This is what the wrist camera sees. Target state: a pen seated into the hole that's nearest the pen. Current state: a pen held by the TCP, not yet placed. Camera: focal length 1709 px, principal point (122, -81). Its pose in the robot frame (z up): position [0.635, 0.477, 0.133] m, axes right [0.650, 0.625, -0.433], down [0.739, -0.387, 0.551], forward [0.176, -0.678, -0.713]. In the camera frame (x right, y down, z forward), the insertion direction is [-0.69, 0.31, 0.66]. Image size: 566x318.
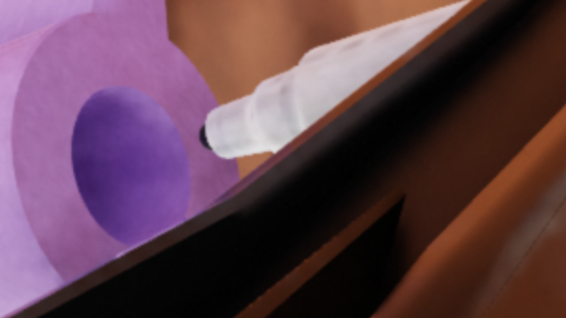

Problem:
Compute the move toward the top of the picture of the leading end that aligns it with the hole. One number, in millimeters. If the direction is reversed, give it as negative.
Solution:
0
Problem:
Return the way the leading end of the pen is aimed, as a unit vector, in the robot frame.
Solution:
[-0.12, -0.99, -0.01]
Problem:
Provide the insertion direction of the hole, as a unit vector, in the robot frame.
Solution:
[-0.10, -0.99, 0.00]
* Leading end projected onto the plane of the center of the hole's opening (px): (167, 150)
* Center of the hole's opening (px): (132, 165)
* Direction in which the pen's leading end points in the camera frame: [-0.69, 0.29, 0.66]
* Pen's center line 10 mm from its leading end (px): (285, 115)
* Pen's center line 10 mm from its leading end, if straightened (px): (284, 113)
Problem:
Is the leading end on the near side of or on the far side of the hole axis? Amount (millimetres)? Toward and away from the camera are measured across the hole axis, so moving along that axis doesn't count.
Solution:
5 mm to the far side
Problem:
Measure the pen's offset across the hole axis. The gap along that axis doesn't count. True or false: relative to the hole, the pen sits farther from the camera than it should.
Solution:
True
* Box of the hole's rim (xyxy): [71, 85, 190, 247]
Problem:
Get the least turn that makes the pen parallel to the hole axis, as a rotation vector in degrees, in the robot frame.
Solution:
[0, 0, 1]
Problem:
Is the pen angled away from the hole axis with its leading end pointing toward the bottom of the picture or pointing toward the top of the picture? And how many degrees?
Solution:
1° up
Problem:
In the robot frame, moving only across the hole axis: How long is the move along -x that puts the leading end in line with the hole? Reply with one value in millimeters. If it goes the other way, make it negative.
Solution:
2
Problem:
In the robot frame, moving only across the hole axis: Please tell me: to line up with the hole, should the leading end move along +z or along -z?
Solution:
+z
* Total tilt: 1°
